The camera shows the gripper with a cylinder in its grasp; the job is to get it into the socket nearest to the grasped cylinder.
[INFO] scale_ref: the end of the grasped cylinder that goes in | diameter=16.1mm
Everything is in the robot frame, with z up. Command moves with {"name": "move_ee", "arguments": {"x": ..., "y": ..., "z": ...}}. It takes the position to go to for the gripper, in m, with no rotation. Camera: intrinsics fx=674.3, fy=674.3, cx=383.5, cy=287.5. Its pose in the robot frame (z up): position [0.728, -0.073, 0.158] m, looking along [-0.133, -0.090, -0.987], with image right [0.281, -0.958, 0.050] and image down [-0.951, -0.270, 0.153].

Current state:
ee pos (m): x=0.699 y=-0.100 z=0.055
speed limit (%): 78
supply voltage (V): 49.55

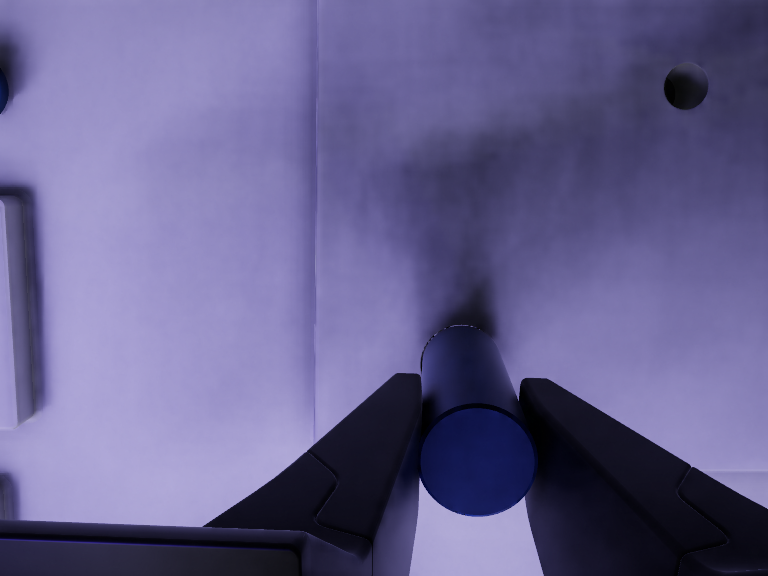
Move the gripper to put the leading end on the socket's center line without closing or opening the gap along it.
{"name": "move_ee", "arguments": {"x": 0.698, "y": -0.101, "z": 0.055}}
